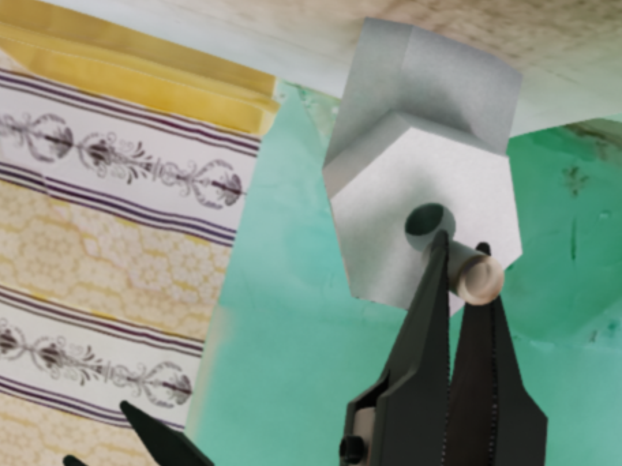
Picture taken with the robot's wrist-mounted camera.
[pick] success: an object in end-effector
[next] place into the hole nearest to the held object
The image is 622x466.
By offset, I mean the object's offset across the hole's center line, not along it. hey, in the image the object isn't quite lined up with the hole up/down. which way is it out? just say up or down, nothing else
down
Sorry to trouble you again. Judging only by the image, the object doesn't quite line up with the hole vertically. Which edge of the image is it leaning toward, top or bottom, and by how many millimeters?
Bottom, 4.8 mm
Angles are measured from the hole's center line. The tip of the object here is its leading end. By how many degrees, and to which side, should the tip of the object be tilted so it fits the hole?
8° to the right
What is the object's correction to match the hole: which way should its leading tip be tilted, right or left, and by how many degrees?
Right, 8 degrees
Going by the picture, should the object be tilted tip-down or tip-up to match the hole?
tip-up
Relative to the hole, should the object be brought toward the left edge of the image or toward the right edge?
It should be brought toward the left edge.
